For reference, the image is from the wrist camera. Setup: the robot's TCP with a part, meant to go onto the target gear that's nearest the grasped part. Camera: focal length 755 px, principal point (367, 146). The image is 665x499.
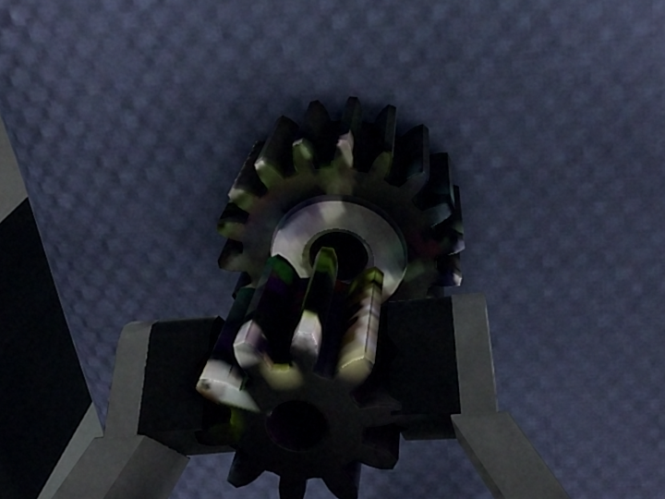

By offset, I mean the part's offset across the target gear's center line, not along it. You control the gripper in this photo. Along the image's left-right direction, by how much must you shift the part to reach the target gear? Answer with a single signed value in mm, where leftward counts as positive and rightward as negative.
-1 mm

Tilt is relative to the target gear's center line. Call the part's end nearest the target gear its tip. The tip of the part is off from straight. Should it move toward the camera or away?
toward

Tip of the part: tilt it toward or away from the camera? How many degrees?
Toward, 3.5°

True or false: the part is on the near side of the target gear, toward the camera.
True

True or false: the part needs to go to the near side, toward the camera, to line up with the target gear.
False

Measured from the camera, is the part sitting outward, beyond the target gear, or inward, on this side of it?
Inward
